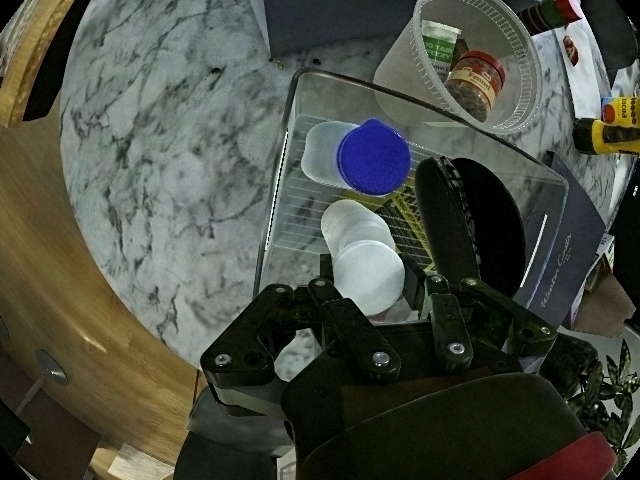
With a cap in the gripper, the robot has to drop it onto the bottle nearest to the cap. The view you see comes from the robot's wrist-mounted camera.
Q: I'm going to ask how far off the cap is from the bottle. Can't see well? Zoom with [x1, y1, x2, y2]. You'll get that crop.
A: [290, 200, 420, 330]
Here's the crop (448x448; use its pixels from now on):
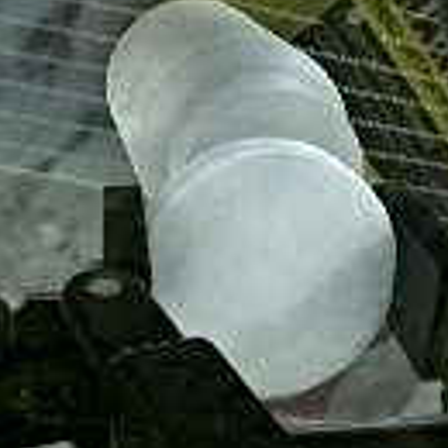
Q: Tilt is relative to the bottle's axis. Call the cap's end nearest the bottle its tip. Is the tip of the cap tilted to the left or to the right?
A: The tip is tilted to the right.
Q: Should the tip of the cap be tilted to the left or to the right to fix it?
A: The tip should be tilted to the left.
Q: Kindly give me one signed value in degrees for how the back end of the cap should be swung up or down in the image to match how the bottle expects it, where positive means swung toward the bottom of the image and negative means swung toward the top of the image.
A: +6°
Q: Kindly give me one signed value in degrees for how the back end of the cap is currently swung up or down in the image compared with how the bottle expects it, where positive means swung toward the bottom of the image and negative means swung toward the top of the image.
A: -6°
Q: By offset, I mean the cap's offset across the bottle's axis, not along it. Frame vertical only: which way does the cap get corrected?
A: Toward the top
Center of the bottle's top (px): (275, 182)
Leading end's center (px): (260, 260)
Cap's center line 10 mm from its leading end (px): (270, 279)
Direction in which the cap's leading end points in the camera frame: [-0.02, -0.20, 0.98]
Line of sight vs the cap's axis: 22°
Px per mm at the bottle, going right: 4.5
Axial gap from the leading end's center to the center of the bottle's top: 28.5 mm
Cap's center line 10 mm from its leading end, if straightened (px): (275, 284)
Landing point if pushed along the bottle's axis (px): (224, 203)
